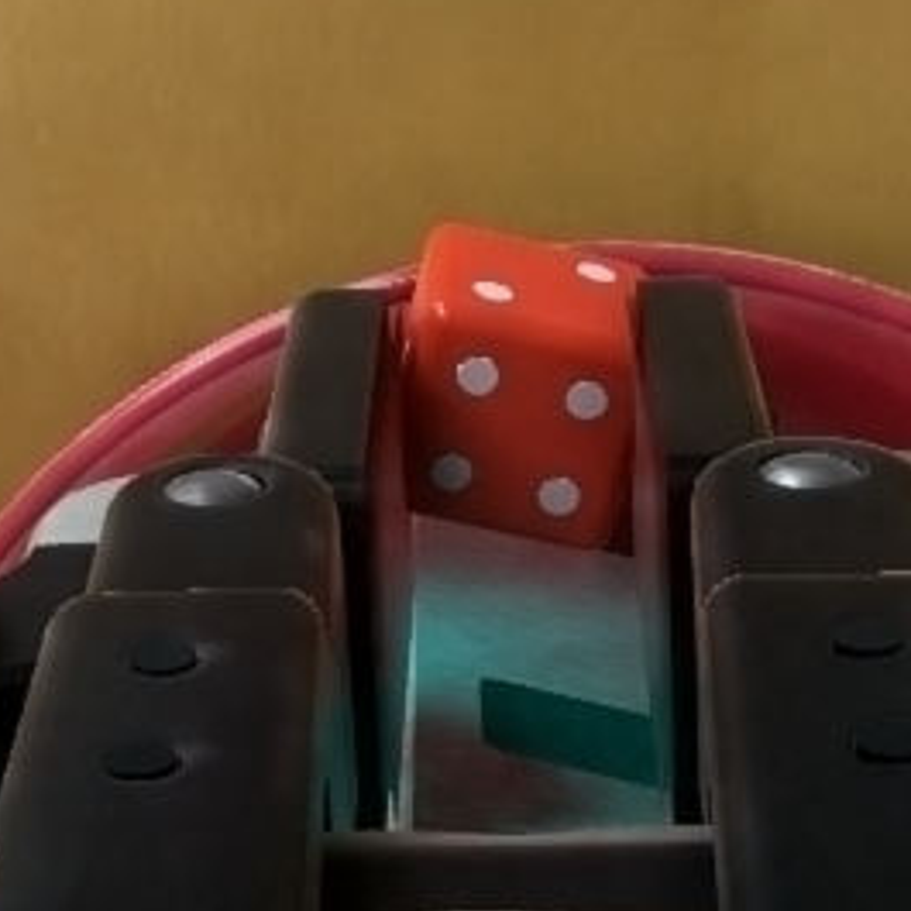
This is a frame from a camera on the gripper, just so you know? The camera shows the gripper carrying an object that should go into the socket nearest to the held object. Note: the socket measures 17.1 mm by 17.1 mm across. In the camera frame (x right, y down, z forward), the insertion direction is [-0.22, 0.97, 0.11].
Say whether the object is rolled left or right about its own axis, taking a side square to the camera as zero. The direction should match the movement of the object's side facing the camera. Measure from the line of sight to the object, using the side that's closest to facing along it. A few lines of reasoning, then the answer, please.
Across its leading end, its midline runs from (378, 460) to (600, 510)
Square to the camera, that would run from (380, 453) to (600, 516)
So it's rolled about 7° right
Final answer: Right
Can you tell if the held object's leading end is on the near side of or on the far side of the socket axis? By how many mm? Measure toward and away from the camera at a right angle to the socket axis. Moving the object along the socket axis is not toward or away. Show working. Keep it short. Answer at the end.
Leading end at (489, 485), socket at (603, 738)
Gap along the axis ≈ 15.7 mm
Pushed straight in, it lands at (436, 707)
Its miss has a component of 13.4 px to the near side
Scale that way ≈ 4.05 px/mm
Offset = 13.4 / 4.05 = 3.3 mm
Final answer: Near side, 3.3 mm
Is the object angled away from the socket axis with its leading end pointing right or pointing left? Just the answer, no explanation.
Left
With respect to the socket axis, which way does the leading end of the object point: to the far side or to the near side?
Far side
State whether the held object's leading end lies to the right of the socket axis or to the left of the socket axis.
Left
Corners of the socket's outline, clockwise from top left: (477, 674), (714, 731), (740, 808), (482, 746)
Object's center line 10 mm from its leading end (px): (526, 353)
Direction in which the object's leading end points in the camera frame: [-0.20, 0.91, 0.37]
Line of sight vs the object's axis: 63 degrees
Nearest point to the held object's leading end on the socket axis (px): (657, 518)
